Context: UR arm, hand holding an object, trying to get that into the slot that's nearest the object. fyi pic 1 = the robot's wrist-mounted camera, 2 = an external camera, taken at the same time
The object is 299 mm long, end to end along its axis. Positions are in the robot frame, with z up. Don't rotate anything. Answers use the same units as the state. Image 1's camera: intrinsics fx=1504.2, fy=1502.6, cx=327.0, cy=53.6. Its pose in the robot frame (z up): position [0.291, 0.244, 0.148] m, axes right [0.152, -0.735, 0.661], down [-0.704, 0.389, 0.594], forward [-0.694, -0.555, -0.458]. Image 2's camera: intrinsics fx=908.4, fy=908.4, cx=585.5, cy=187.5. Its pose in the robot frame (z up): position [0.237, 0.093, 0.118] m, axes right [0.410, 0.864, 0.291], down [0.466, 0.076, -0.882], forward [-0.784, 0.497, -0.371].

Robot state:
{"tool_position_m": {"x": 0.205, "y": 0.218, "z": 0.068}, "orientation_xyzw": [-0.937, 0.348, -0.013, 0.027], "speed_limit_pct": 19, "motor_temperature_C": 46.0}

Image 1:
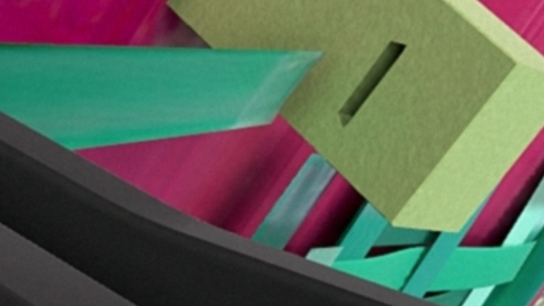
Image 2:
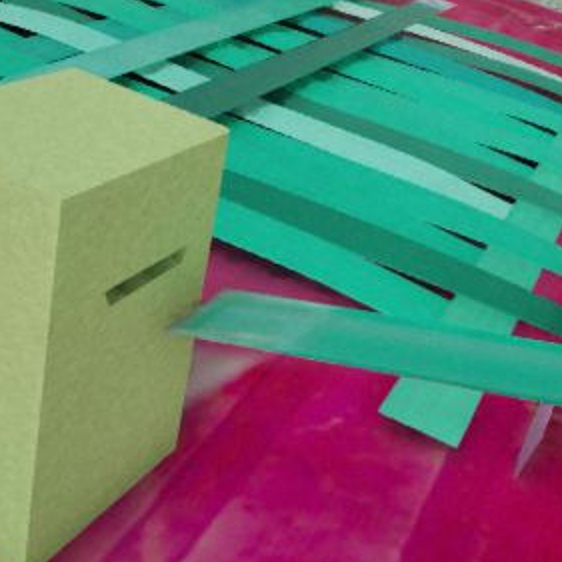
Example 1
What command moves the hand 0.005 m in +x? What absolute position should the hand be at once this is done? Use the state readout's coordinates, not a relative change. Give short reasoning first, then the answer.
Now at {"x": 0.205, "y": 0.218, "z": 0.068}
Move by {"x": 0.005, "y": 0.000, "z": 0.000}
x: 0.205 + 0.005 = 0.210
y: 0.218 + 0.000 = 0.218
z: 0.068 + 0.000 = 0.068
So: {"x": 0.210, "y": 0.218, "z": 0.068}
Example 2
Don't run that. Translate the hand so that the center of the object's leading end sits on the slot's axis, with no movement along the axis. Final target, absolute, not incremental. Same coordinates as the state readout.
{"x": 0.211, "y": 0.213, "z": 0.077}
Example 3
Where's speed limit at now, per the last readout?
19%
